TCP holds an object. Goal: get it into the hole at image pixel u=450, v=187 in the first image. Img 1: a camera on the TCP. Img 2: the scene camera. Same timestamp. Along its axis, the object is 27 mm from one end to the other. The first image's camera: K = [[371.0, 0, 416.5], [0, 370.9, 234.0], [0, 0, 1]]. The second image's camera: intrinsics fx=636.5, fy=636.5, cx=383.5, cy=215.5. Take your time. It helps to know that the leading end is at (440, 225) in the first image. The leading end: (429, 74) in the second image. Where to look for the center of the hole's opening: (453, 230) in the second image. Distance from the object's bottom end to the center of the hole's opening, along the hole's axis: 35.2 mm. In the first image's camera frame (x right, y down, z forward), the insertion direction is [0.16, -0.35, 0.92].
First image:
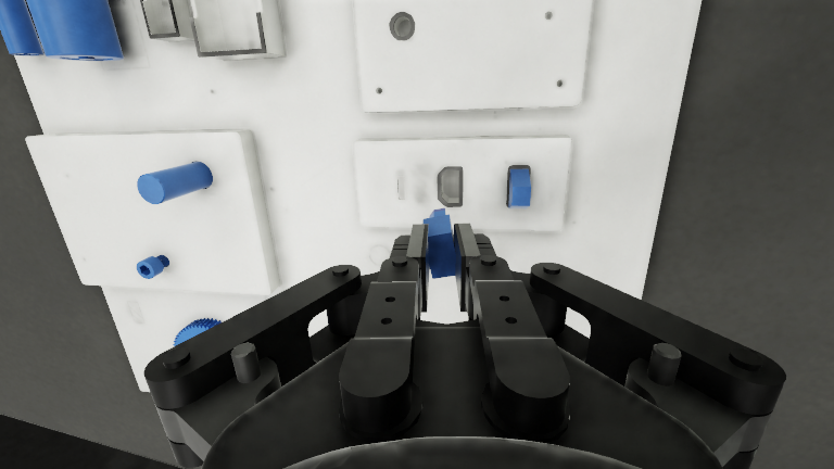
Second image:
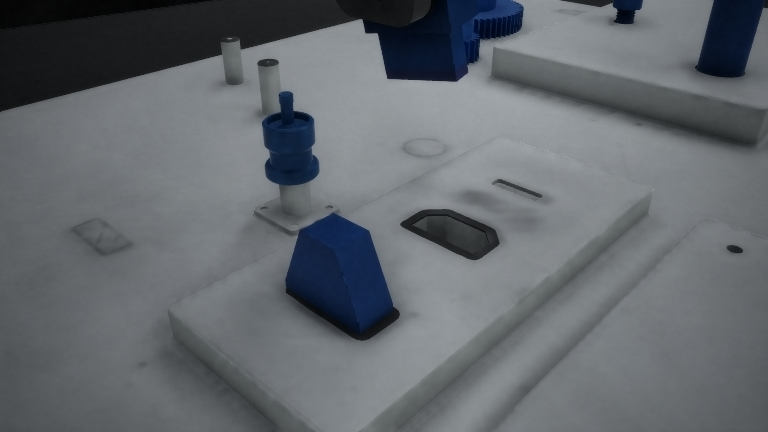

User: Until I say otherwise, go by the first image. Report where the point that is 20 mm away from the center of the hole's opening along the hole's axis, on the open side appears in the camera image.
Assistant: (446, 196)
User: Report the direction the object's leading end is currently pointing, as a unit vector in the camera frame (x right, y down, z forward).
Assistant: [0.03, -0.49, 0.87]
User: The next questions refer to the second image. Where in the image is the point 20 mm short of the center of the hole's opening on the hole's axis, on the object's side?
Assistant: (458, 153)
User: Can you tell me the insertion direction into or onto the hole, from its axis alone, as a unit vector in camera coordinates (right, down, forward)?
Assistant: [0.00, 0.86, 0.51]
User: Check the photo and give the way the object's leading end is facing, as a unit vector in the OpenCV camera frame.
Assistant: [0.20, 0.85, 0.49]
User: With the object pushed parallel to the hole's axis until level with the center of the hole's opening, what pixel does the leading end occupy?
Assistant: (424, 211)
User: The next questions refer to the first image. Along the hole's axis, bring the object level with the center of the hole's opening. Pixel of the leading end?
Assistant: (446, 205)
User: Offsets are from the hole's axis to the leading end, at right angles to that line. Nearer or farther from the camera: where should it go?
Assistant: nearer
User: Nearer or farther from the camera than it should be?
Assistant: farther
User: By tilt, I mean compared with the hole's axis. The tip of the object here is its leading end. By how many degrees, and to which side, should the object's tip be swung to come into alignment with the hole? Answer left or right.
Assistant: 10 degrees, right
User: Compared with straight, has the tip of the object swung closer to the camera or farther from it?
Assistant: closer
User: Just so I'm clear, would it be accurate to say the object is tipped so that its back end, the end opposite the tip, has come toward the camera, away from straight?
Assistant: No
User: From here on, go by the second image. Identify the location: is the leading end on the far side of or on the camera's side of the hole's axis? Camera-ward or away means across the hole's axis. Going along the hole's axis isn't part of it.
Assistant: far side
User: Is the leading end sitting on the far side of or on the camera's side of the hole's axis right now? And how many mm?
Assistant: far side, 7.9 mm
